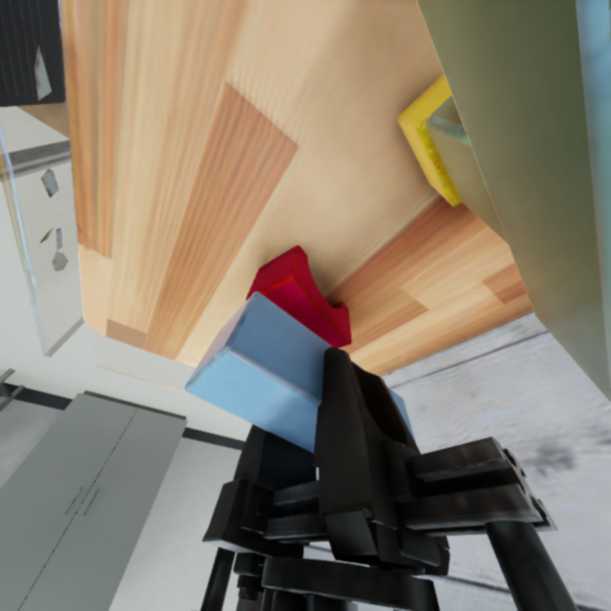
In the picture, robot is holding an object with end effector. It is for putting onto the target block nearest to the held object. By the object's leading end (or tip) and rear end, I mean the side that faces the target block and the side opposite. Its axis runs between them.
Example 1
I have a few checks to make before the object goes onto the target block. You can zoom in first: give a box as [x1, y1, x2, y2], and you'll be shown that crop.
[130, 260, 420, 550]
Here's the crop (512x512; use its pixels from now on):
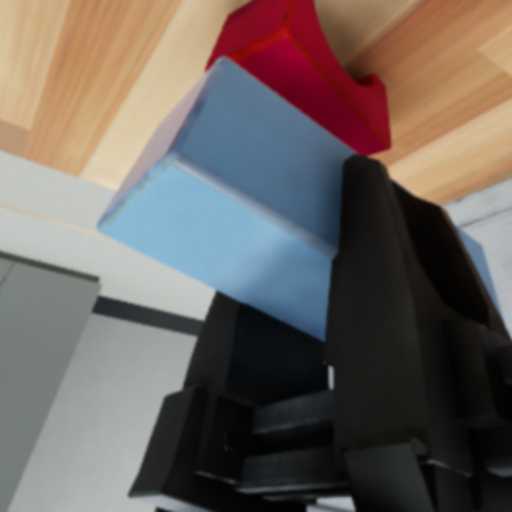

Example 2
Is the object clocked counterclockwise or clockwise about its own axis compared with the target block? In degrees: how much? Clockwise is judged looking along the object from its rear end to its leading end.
14 deg counterclockwise

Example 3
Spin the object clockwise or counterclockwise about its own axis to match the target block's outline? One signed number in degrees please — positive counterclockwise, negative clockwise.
-14

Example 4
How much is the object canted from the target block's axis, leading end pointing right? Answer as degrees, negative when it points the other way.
1

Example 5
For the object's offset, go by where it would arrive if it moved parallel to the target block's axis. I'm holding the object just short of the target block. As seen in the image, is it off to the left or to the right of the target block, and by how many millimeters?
To the right, 9.3 mm

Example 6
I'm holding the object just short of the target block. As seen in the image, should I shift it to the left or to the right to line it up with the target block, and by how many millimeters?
To the left, 9.3 mm

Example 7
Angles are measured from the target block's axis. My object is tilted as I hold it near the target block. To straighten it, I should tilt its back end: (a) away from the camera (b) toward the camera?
a
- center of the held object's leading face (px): (332, 188)
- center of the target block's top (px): (305, 115)
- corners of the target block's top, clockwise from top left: (200, 74), (286, 28), (394, 150), (317, 173)
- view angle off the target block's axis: 51 deg
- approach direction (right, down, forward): [0.08, -0.71, 0.70]
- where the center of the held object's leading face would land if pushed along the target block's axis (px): (335, 116)
